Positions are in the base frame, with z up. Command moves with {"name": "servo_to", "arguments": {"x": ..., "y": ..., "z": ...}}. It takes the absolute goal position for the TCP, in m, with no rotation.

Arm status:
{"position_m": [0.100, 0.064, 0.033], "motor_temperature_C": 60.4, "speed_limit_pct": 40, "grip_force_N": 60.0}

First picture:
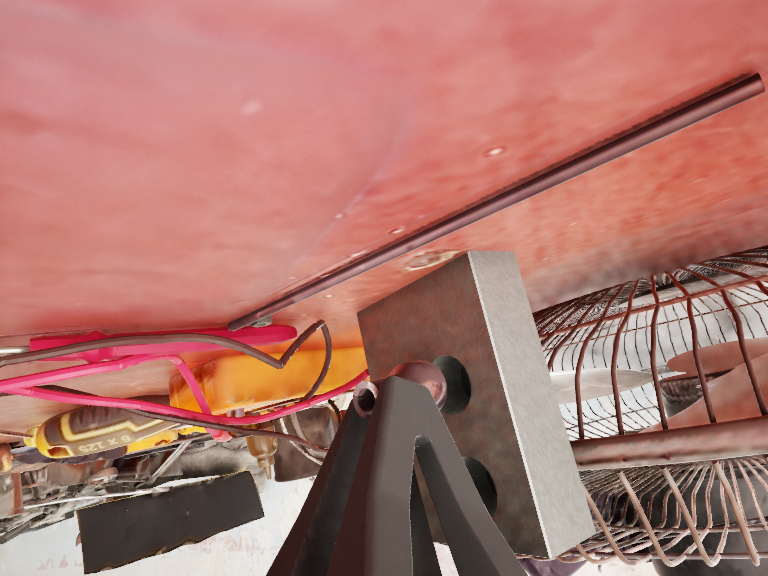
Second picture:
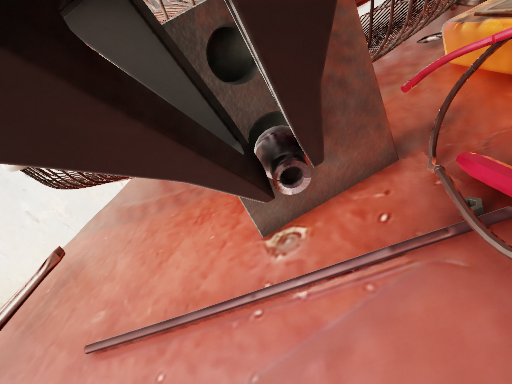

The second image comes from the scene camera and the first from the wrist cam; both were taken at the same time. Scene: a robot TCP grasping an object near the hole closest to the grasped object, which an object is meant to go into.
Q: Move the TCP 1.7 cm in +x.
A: {"name": "servo_to", "arguments": {"x": 0.117, "y": 0.064, "z": 0.033}}
